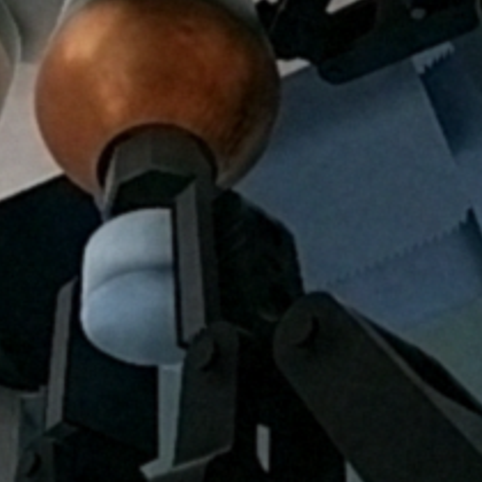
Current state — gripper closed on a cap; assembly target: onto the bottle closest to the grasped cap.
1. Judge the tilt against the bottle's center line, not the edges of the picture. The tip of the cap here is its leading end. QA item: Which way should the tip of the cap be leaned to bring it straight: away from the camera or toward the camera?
The tip should be leaned 6° away from the camera.
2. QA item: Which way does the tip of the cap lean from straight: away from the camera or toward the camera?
The tip leans 6° toward the camera.
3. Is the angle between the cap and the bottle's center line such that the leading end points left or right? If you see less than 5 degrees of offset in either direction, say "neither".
neither
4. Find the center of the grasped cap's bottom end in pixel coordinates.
(157, 257)
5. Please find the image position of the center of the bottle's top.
(158, 208)
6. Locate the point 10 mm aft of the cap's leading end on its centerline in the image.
(158, 295)
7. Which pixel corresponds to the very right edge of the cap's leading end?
(230, 256)
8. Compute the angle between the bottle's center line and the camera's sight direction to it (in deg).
39
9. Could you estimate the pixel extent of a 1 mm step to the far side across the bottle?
3.6
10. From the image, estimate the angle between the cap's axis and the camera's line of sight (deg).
48
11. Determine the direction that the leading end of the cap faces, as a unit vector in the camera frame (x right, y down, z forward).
[-0.05, -0.59, 0.81]
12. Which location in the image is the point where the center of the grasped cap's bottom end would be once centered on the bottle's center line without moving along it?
(158, 258)
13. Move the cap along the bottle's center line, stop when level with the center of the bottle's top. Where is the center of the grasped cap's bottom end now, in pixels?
(157, 208)
